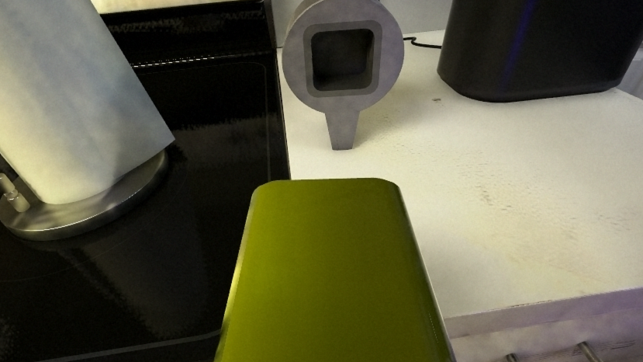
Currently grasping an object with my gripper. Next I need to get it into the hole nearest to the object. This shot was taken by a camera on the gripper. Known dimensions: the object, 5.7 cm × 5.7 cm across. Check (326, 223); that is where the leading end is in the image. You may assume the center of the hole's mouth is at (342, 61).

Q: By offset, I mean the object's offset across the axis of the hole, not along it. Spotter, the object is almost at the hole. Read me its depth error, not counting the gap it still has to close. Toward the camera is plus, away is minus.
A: +10 mm
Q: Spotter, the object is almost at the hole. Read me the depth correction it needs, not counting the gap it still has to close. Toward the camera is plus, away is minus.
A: -10 mm
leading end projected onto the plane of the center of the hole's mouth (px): (317, 57)
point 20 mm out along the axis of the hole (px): (344, 69)
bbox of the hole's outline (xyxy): [310, 27, 375, 91]
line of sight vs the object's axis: 50 degrees
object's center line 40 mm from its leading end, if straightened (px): (331, 321)
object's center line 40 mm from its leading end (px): (330, 321)
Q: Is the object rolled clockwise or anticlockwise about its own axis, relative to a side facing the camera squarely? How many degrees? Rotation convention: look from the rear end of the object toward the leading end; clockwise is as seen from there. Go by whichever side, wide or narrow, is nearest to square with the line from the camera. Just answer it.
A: 0 degrees
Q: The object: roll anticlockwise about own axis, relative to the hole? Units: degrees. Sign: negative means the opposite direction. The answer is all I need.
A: -1
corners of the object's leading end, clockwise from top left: (254, 178), (397, 174), (383, 259), (272, 261)
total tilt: 1 degree
